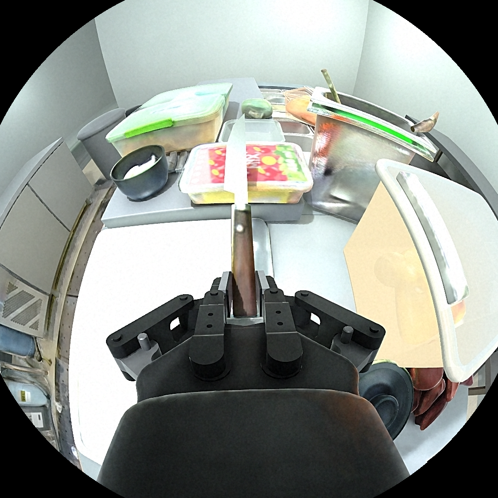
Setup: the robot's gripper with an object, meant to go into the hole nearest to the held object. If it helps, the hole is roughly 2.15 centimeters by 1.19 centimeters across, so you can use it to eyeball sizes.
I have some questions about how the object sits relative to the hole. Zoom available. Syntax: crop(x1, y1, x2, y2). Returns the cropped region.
crop(170, 240, 280, 350)
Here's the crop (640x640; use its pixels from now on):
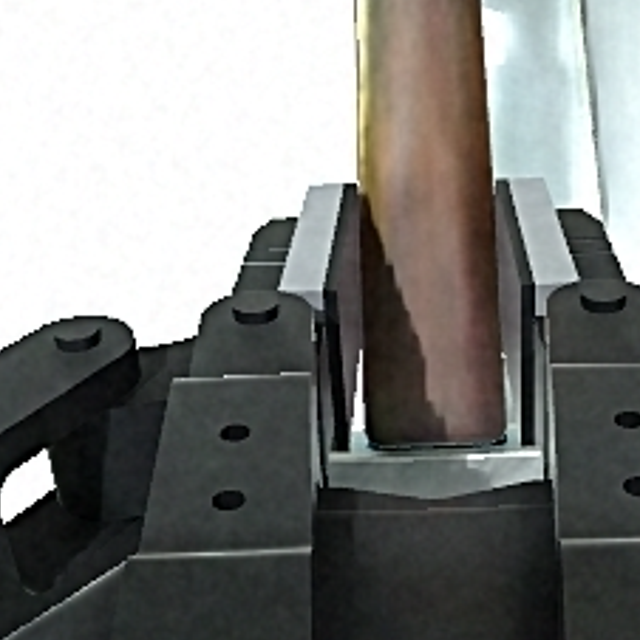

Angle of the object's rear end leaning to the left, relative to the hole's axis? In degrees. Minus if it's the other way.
0

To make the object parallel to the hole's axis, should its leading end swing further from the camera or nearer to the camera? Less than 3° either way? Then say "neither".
neither

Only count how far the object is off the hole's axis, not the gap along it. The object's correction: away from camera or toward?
Away from the camera.

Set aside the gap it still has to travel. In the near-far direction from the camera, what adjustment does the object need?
Move it farther from the camera.

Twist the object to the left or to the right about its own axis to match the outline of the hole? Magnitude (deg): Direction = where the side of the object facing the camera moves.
0°
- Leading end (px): (436, 441)
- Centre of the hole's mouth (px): (437, 440)
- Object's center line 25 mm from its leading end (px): (429, 274)
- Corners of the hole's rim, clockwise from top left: (370, 435), (505, 430), (509, 445), (364, 450)
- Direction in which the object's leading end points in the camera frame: [0.04, 0.99, -0.13]
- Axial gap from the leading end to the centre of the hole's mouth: 1.4 mm
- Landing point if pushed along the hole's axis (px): (436, 450)
